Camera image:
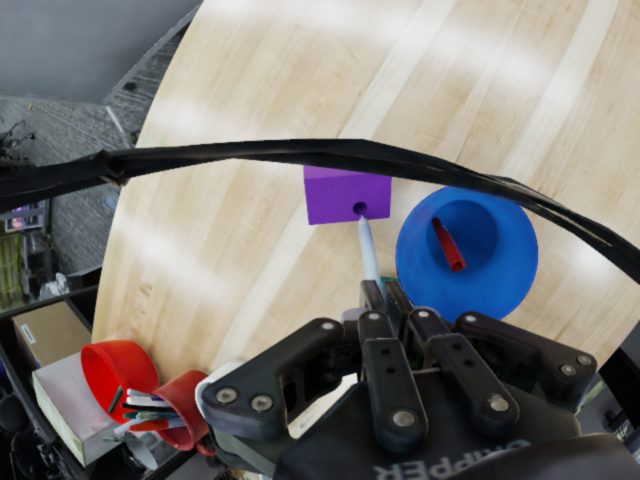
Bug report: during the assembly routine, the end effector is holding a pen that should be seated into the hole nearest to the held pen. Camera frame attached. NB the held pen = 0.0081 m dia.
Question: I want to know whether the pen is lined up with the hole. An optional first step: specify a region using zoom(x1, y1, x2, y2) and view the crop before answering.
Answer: zoom(320, 160, 420, 260)
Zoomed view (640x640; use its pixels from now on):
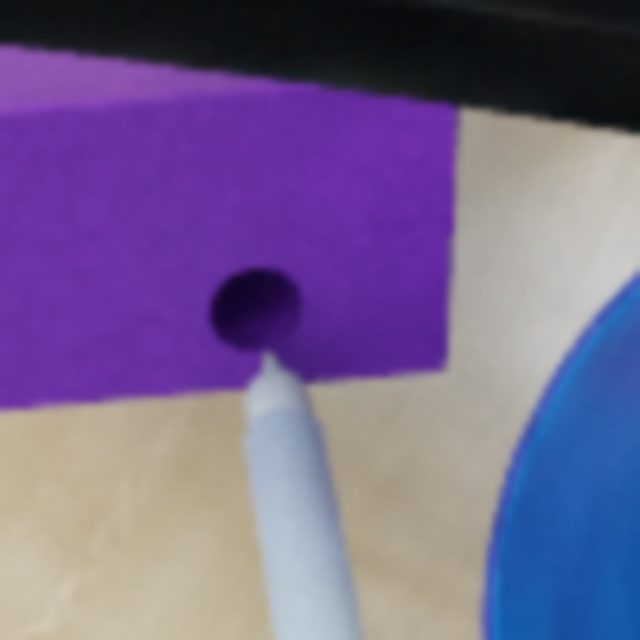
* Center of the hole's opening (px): (256, 310)
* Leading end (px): (269, 353)
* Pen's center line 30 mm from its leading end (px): (303, 546)
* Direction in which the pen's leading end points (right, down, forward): [-0.01, -0.67, 0.74]
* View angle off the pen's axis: 38°
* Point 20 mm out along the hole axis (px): (288, 415)
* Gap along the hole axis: 1 mm
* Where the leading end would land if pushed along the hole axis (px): (267, 347)
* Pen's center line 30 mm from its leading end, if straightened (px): (320, 522)
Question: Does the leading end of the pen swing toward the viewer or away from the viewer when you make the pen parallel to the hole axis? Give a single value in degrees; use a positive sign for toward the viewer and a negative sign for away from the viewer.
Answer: -5
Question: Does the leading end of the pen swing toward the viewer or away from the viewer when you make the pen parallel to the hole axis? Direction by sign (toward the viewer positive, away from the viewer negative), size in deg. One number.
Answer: -5
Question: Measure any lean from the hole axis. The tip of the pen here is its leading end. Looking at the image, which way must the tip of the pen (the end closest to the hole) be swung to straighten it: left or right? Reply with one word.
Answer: left
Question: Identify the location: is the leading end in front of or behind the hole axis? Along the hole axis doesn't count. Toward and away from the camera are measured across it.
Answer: Behind
